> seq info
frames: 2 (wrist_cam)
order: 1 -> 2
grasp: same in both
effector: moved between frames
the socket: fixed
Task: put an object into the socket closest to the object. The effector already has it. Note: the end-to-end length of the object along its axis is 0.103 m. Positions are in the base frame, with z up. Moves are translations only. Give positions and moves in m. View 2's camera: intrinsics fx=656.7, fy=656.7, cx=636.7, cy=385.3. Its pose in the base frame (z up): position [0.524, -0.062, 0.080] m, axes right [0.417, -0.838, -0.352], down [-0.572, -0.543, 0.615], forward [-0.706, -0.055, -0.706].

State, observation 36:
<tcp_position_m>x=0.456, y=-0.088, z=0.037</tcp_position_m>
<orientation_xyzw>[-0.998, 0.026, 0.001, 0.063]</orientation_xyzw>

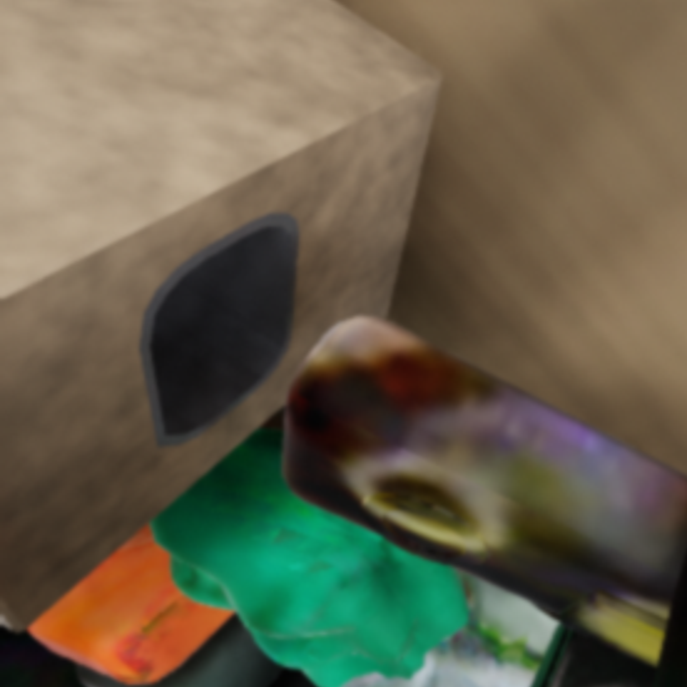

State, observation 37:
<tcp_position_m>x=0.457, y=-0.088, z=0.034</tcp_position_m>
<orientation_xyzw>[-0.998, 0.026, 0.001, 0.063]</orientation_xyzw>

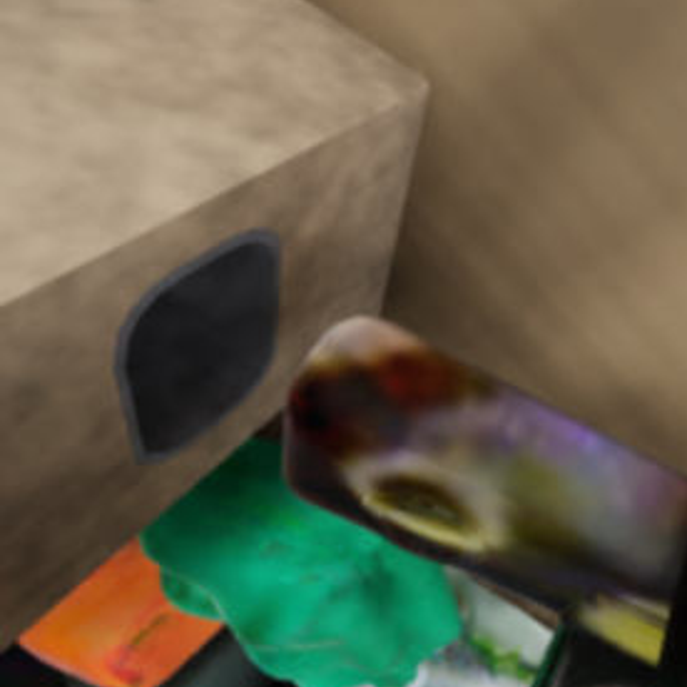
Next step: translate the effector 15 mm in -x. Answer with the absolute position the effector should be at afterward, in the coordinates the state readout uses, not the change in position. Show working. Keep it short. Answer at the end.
Now at x=0.457, y=-0.088, z=0.034
Move by x=-0.015, y=0.000, z=0.000
x: 0.457 - 0.015 = 0.442
y: -0.088 + 0.000 = -0.088
z: 0.034 + 0.000 = 0.034
Final answer: x=0.442, y=-0.088, z=0.034

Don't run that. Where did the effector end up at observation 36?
x=0.456, y=-0.088, z=0.037
